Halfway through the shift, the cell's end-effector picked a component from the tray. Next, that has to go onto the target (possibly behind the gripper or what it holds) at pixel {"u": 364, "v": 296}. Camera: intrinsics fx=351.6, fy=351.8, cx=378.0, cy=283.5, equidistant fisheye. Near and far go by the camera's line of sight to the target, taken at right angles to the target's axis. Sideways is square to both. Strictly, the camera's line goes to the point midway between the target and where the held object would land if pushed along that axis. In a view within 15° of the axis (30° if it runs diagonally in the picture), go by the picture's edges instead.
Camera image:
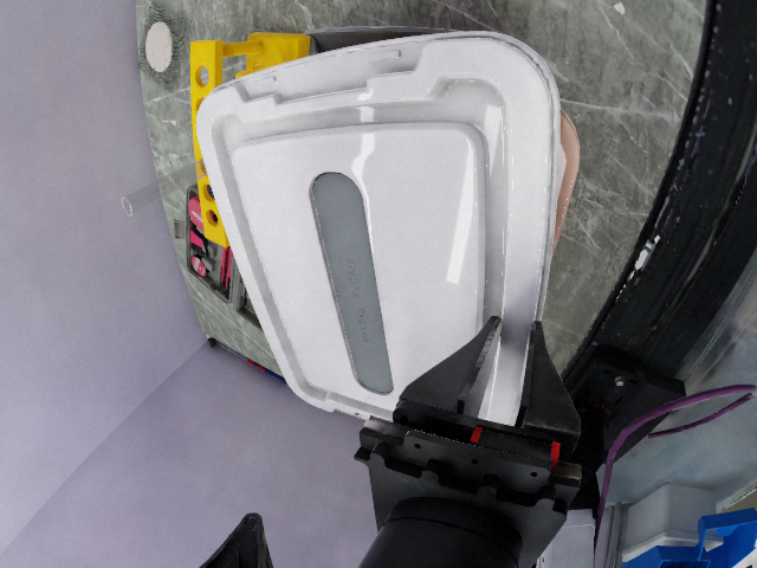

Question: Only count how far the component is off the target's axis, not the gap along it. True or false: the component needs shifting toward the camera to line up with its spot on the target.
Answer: False
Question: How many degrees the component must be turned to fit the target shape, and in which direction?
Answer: 11° clockwise
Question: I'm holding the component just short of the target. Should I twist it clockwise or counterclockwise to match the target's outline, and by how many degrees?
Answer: Clockwise, 11 degrees.
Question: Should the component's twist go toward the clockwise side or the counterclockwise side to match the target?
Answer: clockwise
